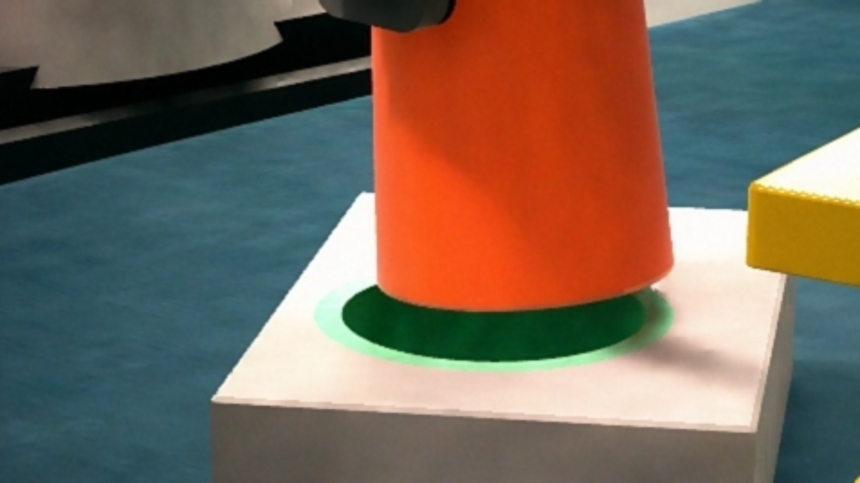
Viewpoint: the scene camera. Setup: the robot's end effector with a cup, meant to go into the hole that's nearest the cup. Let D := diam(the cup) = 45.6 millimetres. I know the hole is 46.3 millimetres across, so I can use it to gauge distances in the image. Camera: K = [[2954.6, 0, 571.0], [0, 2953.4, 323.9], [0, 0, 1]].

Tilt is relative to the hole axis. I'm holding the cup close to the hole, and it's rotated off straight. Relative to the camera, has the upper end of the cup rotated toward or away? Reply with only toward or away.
away
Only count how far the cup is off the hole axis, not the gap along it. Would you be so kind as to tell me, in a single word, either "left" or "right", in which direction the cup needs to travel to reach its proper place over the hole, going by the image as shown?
left
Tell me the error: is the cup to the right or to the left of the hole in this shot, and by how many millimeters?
To the right, 4.7 millimeters
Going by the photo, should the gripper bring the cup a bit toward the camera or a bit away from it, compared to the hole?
A bit toward the camera, 5.9 mm.
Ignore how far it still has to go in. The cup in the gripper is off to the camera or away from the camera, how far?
Away from the camera, 5.9 mm.
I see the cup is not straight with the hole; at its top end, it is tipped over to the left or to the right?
It is tipped to the left.
